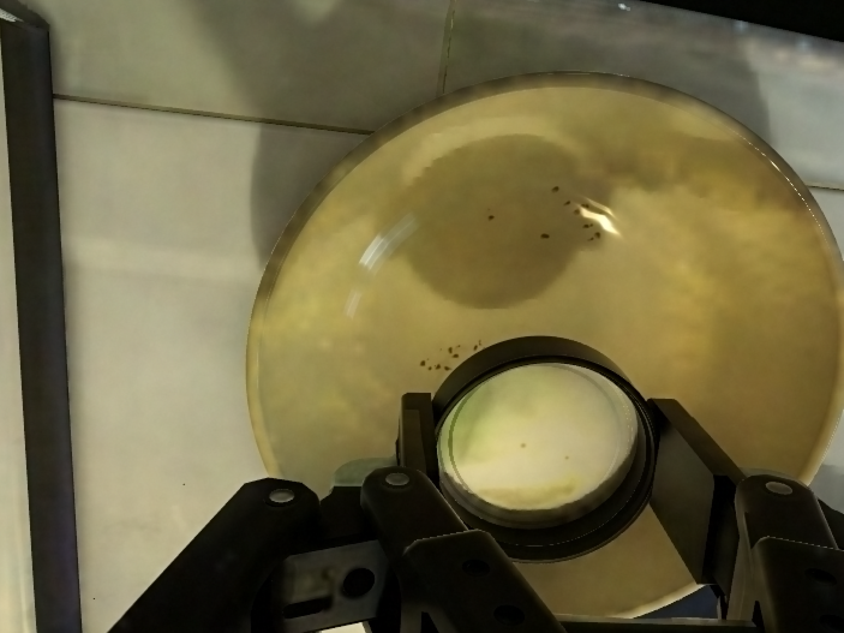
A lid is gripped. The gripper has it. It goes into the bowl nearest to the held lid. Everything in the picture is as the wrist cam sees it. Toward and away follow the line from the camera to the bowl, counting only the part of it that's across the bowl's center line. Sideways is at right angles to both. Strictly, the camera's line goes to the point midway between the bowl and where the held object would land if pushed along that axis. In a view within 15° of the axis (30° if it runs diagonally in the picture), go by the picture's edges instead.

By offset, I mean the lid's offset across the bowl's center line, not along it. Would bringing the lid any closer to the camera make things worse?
No
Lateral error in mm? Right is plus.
-8.1 mm
